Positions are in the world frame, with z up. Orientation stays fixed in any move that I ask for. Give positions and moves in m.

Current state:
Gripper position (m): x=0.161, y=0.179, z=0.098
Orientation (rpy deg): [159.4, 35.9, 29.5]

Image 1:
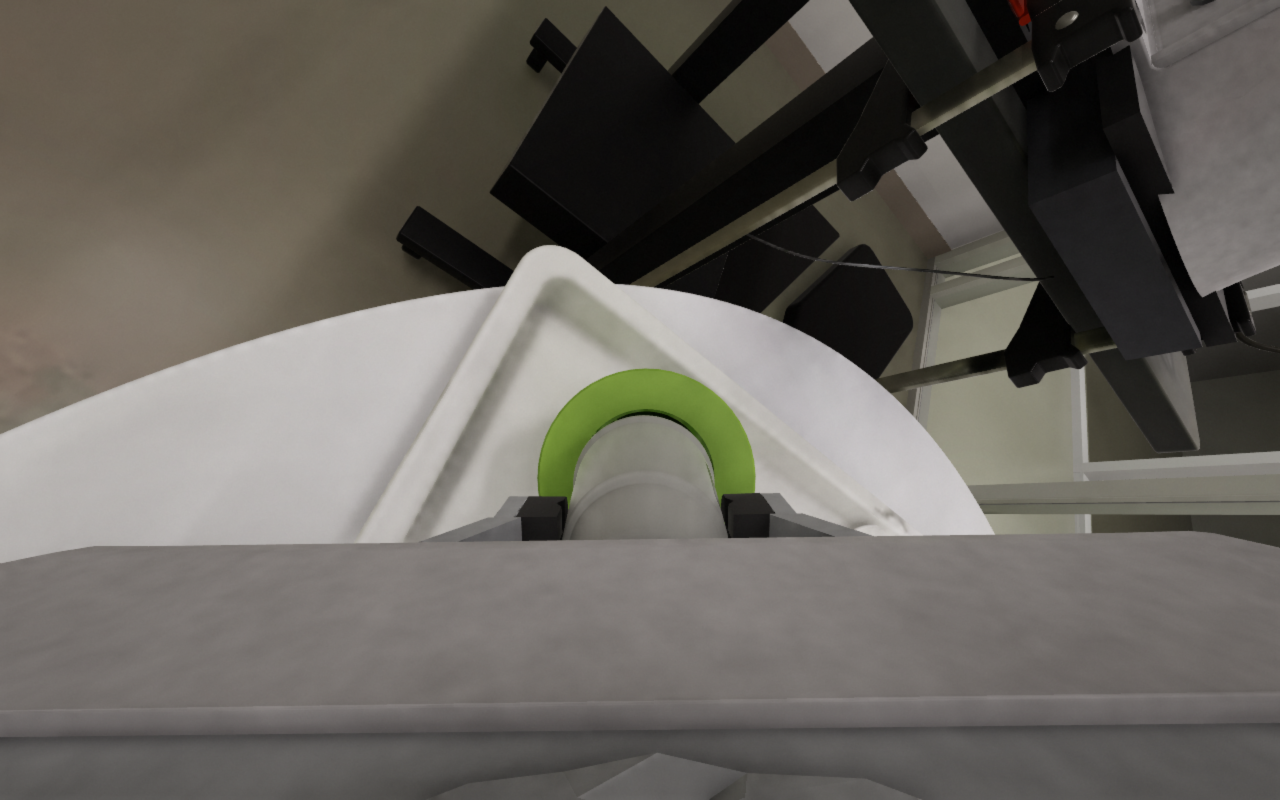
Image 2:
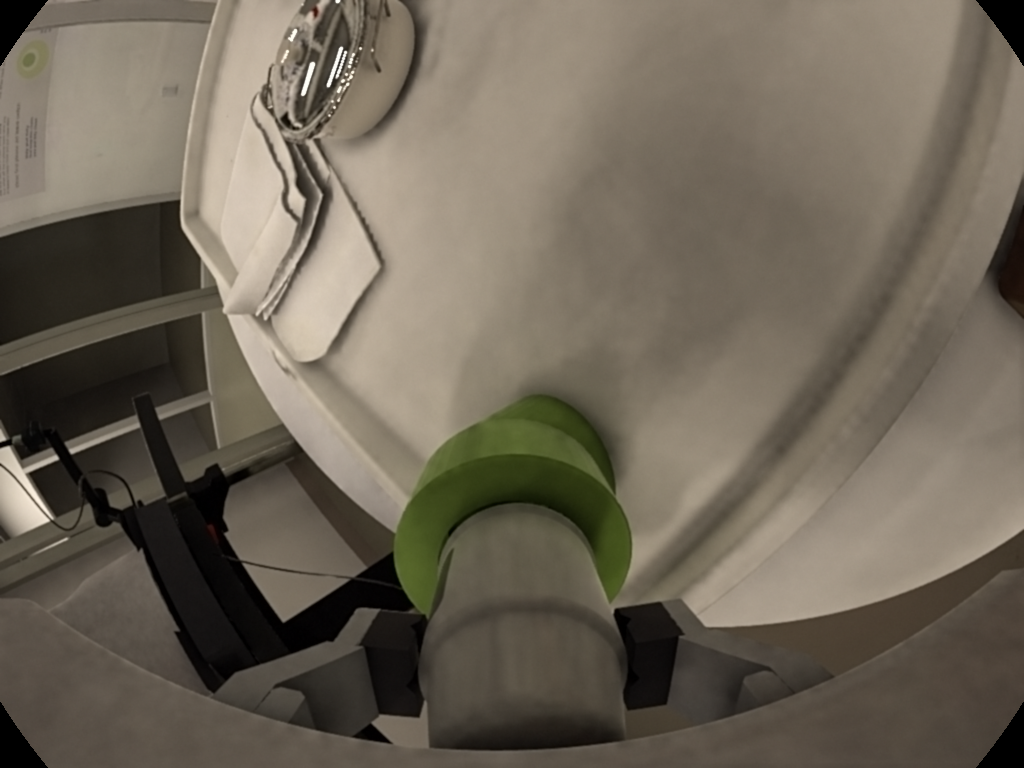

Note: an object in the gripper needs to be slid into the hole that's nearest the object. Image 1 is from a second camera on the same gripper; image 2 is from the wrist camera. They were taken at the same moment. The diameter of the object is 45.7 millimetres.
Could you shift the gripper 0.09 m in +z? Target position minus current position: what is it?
x=0.000, y=0.000, z=0.090
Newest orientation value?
[159.4, 35.9, 29.5]
